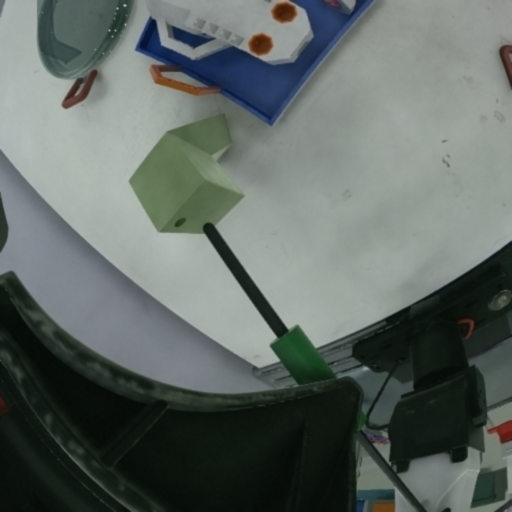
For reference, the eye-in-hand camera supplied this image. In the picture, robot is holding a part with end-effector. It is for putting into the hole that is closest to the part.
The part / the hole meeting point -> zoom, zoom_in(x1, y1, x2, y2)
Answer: zoom_in(160, 170, 270, 280)
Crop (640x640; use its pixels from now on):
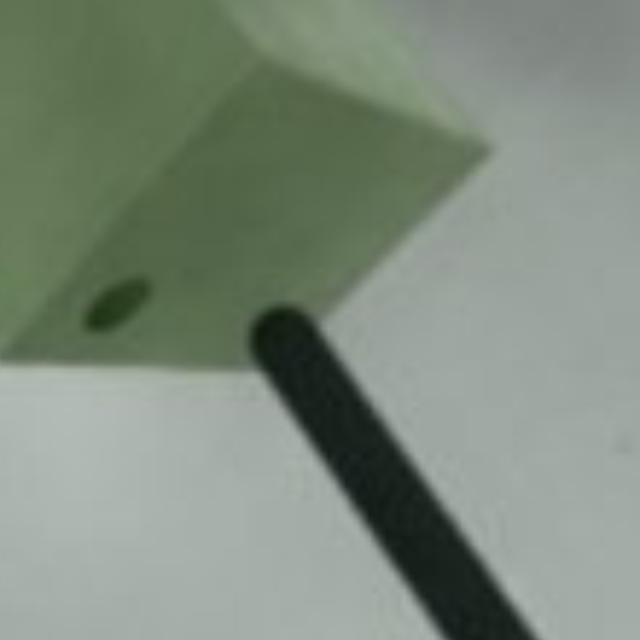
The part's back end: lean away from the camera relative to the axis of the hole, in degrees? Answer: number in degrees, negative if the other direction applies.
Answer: -3
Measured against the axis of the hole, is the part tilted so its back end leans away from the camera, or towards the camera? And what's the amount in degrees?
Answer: towards, 3°
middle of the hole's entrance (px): [118, 305]
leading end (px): [265, 313]
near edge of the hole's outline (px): [106, 291]
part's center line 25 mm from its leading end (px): [433, 557]
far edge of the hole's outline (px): [129, 319]
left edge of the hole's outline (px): [85, 329]
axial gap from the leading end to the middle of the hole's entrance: 9 mm
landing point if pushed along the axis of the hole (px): [207, 233]
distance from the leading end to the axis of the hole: 10 mm
